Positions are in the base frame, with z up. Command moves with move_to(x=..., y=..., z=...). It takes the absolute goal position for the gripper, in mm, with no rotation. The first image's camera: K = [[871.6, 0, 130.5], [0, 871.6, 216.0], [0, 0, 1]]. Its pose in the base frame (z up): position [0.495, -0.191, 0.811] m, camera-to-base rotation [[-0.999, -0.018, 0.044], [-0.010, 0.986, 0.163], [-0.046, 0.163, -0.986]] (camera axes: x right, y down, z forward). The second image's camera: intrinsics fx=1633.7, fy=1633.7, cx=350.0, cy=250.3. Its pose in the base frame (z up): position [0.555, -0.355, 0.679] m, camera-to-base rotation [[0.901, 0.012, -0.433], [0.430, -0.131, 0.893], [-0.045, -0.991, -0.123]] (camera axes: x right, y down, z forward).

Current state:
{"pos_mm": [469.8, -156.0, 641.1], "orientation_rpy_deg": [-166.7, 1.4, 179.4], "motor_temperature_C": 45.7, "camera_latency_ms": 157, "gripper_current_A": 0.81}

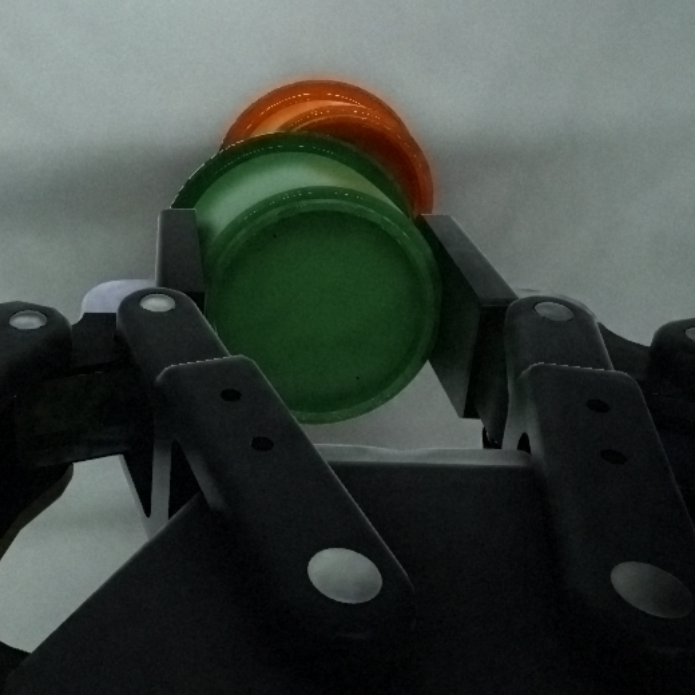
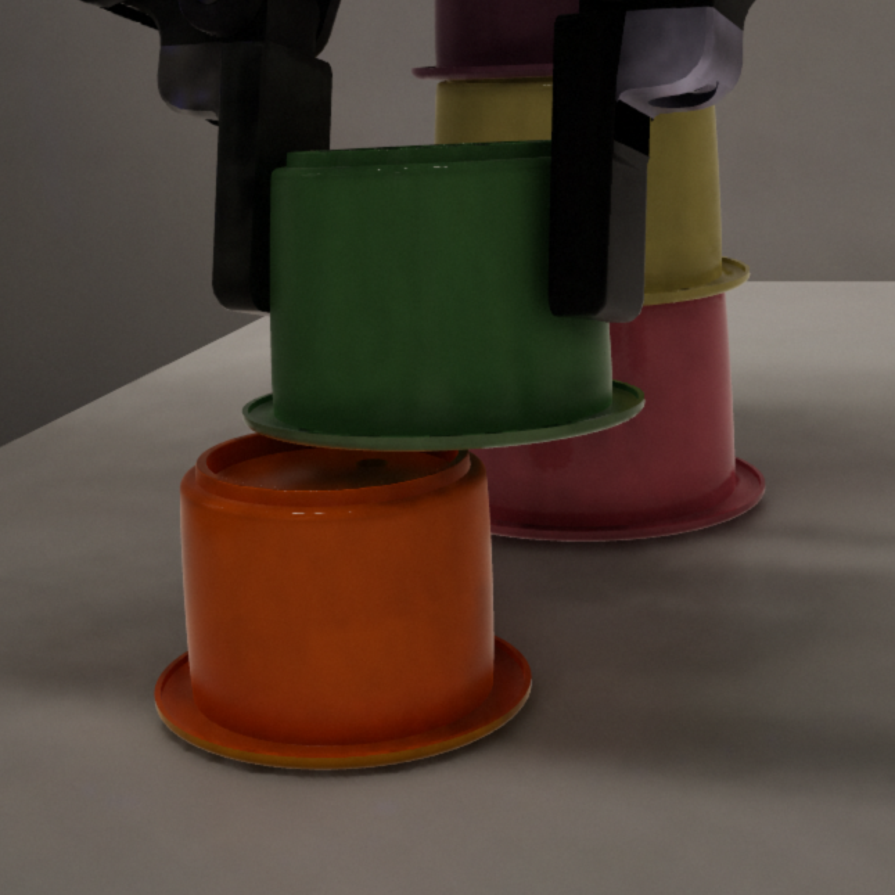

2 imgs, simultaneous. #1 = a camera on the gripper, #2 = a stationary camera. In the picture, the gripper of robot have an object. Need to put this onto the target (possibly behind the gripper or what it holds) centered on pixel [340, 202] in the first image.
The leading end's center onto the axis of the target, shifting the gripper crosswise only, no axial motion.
move_to(x=458.6, y=-167.9, z=641.1)
